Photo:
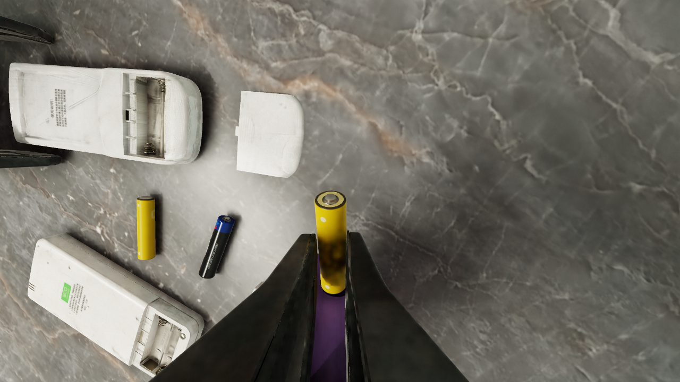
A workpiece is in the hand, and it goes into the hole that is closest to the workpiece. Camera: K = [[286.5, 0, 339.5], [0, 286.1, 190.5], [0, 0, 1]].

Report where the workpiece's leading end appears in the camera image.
[333, 285]
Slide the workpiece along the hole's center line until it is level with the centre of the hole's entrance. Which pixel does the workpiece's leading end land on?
[334, 288]
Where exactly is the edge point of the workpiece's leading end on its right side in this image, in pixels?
[346, 284]
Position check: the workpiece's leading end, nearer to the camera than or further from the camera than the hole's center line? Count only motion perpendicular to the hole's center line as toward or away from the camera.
Nearer
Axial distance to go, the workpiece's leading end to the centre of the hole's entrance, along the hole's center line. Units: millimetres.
2.4 mm
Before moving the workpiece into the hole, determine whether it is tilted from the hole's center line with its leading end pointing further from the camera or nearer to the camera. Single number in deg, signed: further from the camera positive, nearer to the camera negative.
-2
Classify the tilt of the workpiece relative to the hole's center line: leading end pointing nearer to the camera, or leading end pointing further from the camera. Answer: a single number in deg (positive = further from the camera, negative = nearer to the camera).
-2
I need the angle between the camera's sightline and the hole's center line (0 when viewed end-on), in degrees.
36°
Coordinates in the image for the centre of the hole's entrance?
[337, 280]
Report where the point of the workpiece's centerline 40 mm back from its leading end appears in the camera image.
[330, 205]
